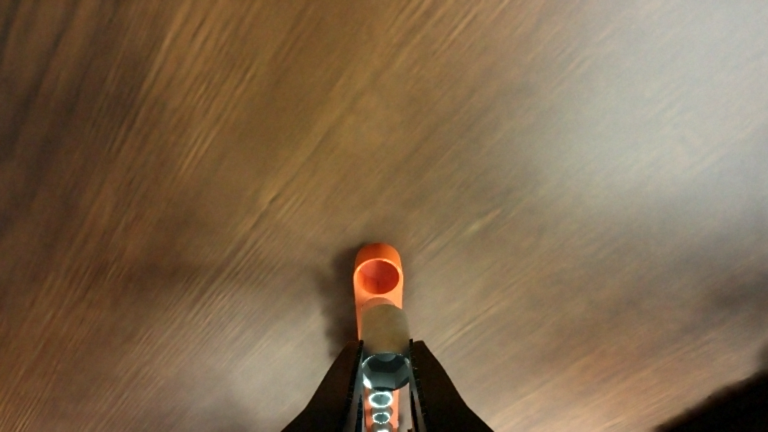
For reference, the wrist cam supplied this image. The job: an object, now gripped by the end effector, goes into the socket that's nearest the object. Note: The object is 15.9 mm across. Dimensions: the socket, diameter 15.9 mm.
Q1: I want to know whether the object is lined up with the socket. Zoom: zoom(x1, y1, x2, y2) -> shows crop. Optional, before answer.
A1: zoom(280, 210, 480, 410)
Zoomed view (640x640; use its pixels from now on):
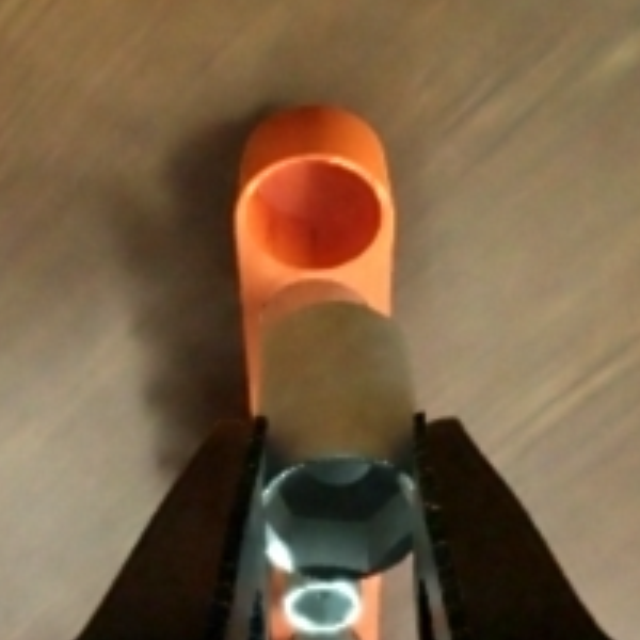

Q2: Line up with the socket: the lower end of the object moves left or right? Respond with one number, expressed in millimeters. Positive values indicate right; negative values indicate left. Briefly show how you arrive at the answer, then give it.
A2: Leading end at (335, 359), socket at (313, 217)
Gap along the axis ≈ 18.0 mm
Pushed straight in, it lands at (332, 249)
Its miss has a component of 18.0 px right
Scale that way ≈ 8.39 px/mm
Offset = 18.0 / 8.39 = 2.1 mm
Answer: -2.1

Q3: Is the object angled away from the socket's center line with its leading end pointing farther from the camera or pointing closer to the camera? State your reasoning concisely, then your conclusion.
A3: If it were straight, the object would be seen about 45° from end-on
It's seen about 40° from end-on
Its back end leans 45 - 40 = 5° closer to the camera, so its leading end points farther from the camera
Answer: Farther

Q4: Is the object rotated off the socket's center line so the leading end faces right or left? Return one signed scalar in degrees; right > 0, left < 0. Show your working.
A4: Leading end at (335, 359)
20 mm back along its center line: (341, 516)
If it were straight, that would be at (341, 529)
The difference has a component of 0.4 px right
At about 11.48 px/mm, that's 0.4 / 11.48 = 0.0 mm
Its back end leans asin(0.0 / 20) = 0° that way
Answer: 0

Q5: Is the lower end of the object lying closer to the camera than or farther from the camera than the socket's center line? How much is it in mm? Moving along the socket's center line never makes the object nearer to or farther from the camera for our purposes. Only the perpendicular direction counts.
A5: Farther, 4.8 mm

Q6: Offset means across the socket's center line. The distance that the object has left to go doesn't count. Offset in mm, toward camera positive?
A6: -4.8 mm

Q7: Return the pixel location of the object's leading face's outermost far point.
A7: (336, 418)

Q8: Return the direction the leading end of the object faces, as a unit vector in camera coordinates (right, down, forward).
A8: [-0.02, -0.37, 0.93]
